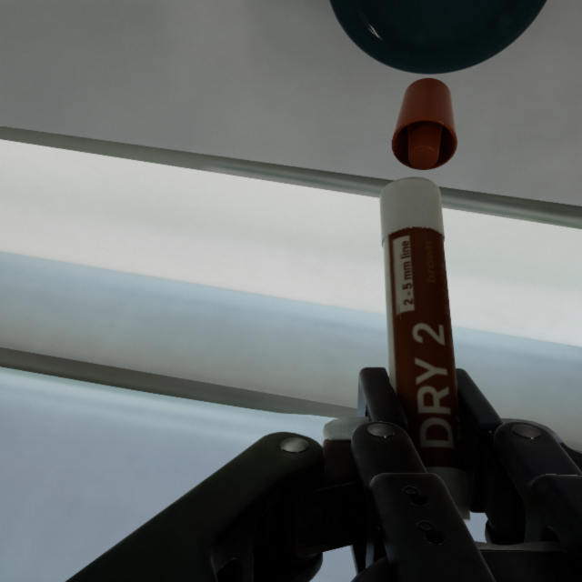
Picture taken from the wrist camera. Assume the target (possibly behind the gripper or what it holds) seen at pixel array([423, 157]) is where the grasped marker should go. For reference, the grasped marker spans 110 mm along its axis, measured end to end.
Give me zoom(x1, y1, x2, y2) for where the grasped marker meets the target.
zoom(290, 100, 490, 300)
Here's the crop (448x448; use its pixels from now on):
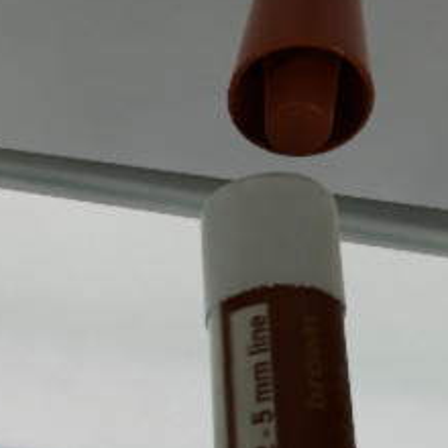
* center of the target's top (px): (298, 129)
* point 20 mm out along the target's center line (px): (291, 239)
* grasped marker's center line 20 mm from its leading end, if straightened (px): (258, 320)

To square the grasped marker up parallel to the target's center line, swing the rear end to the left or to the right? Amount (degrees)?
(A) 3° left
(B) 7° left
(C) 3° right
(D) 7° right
B

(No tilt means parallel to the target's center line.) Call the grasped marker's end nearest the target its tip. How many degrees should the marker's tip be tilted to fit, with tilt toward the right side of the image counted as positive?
7°
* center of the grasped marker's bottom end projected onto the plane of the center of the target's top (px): (269, 184)
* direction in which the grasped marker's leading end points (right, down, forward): [0.02, -0.91, 0.42]
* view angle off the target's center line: 40°
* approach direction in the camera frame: [0.17, -0.79, 0.59]

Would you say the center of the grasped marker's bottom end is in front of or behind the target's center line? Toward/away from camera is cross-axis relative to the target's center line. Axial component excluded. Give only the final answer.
behind

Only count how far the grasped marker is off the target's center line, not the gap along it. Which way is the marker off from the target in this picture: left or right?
left

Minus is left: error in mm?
-3 mm
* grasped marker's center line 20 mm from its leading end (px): (277, 341)
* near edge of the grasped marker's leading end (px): (271, 168)
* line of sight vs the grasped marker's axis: 56°

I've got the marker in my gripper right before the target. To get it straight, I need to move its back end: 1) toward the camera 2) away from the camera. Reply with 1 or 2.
1

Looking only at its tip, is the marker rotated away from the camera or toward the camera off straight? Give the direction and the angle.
Toward the camera, 13°
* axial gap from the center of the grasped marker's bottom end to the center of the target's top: 5 mm
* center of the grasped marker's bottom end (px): (267, 208)
